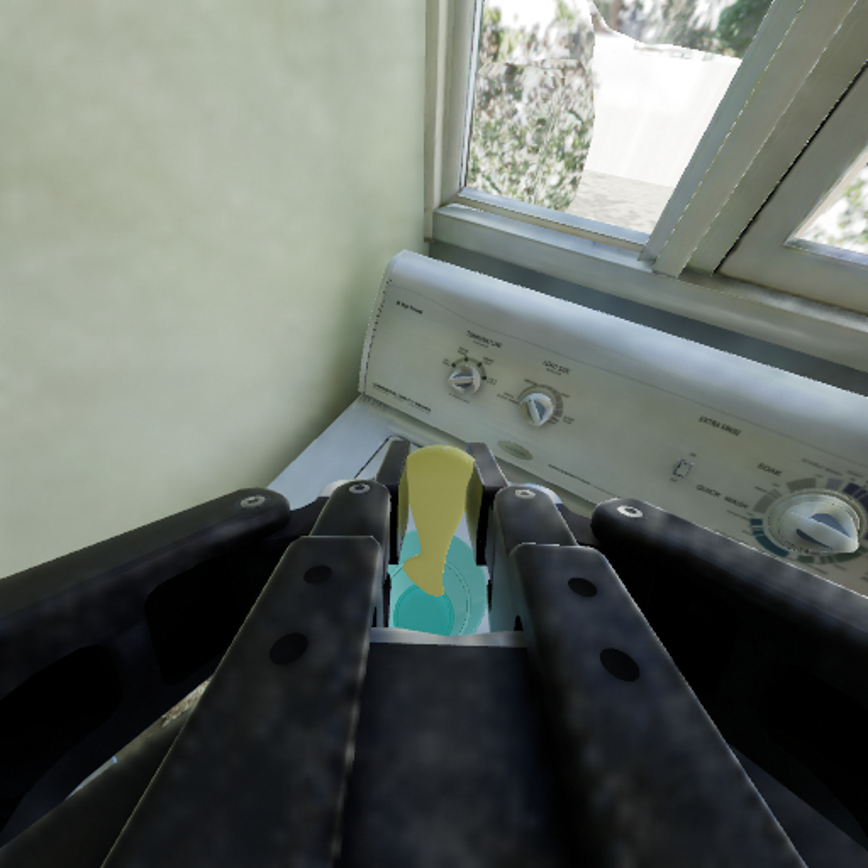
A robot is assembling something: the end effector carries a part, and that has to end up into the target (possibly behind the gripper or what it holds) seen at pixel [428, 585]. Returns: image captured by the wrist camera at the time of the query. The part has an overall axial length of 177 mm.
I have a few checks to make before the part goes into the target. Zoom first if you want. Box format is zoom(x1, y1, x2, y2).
zoom(280, 450, 560, 730)
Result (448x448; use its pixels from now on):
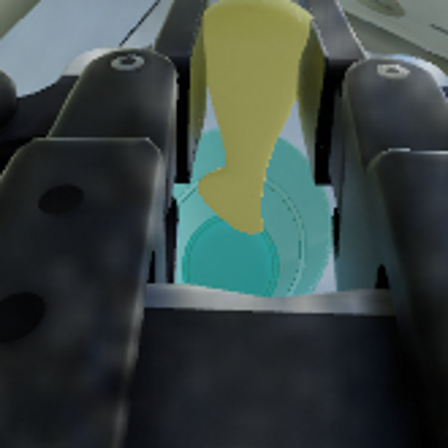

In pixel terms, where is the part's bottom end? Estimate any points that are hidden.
(249,233)

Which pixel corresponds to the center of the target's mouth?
(237,217)

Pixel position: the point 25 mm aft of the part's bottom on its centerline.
(251,219)

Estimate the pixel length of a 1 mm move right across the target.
2.2

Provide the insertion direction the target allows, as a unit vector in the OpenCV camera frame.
[-0.05, 0.61, 0.79]

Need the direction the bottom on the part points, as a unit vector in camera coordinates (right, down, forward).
[-0.03, 0.61, 0.79]

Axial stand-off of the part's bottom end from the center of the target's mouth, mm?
Can't tell exactly when looking along the axis: about 0 to 15 mm. A side view would help.

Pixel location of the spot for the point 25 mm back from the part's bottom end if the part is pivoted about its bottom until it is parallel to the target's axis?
(252,219)

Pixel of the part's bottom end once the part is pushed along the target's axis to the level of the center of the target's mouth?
(248,235)

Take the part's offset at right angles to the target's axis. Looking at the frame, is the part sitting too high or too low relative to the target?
Too low

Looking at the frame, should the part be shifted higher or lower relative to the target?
Higher

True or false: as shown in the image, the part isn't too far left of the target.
True

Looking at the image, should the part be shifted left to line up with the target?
Yes
